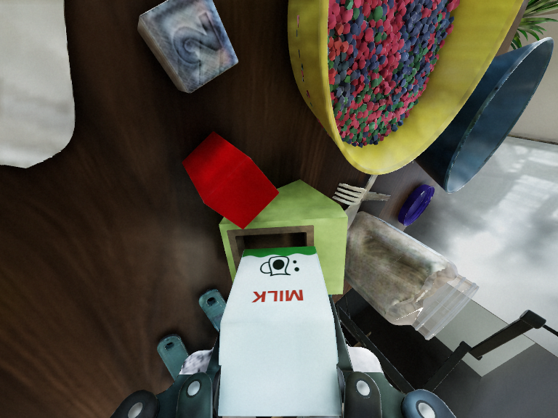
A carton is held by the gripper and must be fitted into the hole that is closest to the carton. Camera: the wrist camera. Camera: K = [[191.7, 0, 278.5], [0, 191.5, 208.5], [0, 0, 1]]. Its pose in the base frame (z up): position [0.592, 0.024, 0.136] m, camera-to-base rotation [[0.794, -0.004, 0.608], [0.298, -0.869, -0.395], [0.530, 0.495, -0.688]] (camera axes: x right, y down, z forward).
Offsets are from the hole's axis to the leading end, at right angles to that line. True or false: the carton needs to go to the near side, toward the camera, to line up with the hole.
True
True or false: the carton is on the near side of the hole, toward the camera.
False
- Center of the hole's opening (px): (273, 262)
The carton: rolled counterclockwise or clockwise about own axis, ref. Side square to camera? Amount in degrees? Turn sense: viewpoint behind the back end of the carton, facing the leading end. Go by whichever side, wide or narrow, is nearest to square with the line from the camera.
5.3 deg counterclockwise
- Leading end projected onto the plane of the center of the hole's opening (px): (282, 265)
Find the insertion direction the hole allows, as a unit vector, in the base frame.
[0.58, 0.00, -0.81]
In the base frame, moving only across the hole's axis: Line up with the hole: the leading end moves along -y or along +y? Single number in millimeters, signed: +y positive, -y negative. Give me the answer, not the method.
0
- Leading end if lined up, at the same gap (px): (273, 271)
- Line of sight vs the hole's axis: 39.8 deg
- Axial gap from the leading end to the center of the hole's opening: 10 mm
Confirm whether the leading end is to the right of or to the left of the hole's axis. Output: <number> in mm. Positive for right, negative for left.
7
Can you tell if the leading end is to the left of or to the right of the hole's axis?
Right
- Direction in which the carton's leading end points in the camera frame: [0.03, -0.43, 0.90]
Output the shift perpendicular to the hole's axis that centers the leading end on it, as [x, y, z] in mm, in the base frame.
[-5.8, 0.3, -4.2]
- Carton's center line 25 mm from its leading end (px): (281, 303)
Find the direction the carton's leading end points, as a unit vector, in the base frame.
[0.58, 0.02, -0.82]
